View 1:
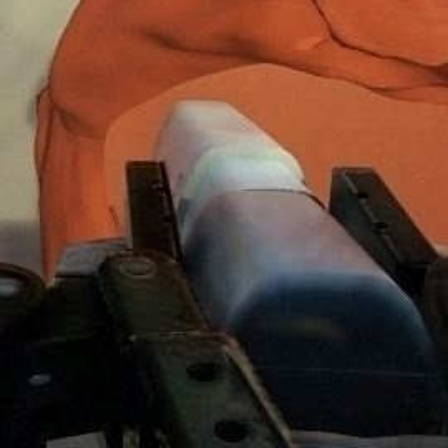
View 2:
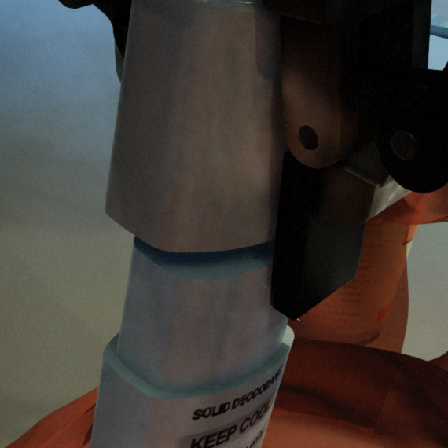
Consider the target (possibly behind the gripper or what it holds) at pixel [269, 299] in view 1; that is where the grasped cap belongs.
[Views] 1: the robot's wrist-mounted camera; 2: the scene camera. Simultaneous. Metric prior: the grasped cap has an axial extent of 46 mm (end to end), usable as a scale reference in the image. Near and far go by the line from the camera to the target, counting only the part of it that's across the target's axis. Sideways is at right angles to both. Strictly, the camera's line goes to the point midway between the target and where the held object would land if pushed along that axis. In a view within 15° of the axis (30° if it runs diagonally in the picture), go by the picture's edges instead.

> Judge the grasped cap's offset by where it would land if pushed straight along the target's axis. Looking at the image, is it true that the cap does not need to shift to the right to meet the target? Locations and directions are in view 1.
No
